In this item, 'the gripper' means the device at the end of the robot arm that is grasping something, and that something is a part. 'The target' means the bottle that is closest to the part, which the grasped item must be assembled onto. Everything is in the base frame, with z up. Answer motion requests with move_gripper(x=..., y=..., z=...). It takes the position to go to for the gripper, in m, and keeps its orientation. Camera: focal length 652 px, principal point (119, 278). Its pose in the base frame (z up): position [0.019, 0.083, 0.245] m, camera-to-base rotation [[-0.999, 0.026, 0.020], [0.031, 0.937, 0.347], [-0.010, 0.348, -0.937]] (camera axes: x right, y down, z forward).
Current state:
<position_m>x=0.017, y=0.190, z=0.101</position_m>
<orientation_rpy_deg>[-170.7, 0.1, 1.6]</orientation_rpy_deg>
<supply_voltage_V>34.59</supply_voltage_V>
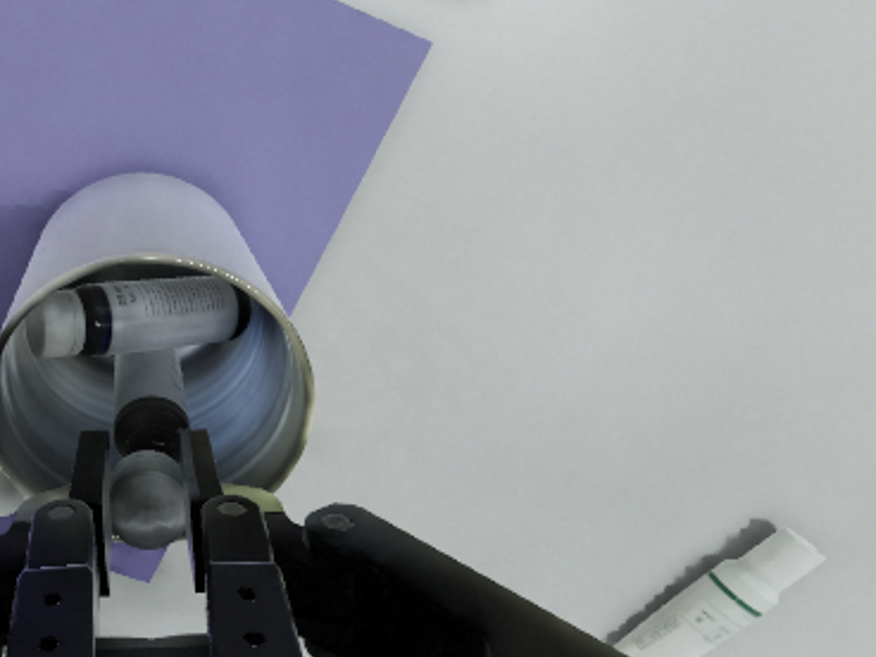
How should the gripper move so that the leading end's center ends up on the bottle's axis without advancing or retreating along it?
move_gripper(x=0.015, y=0.193, z=0.101)

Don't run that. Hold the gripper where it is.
move_gripper(x=0.017, y=0.190, z=0.101)
